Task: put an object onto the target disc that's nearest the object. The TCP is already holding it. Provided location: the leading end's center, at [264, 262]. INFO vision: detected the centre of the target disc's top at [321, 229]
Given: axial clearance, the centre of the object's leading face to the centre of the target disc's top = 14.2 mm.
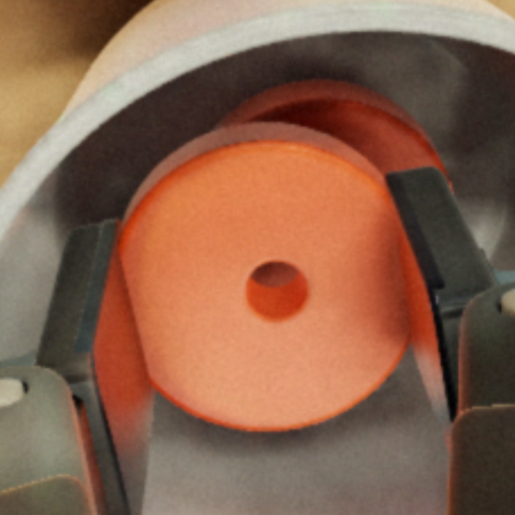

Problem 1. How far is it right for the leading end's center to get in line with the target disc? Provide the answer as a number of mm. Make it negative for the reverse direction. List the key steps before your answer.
Leading end at [264, 262], target disc at [321, 229]
Gap along the axis ≈ 14.2 mm
Pushed straight on, it lands at [259, 217]
Its miss has a component of 59.2 px left
Scale that way ≈ 7.28 px/mm
Offset = 59.2 / 7.28 = 8.1 mm
So: 8.1
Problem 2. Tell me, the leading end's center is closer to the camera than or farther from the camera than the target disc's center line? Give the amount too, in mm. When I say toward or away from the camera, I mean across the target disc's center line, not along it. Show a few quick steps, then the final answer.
Leading end at [264, 262], target disc at [321, 229]
Gap along the axis ≈ 14.2 mm
Pushed straight on, it lands at [259, 217]
Its miss has a component of 22.2 px closer to the camera
Scale that way ≈ 6.61 px/mm
Offset = 22.2 / 6.61 = 3.4 mm
So: closer, 3.4 mm
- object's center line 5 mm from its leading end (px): [265, 277]
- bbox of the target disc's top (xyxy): [183, 101, 457, 347]
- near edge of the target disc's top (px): [301, 101]
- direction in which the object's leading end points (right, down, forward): [0.00, -0.29, 0.96]
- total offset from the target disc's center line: 8.8 mm
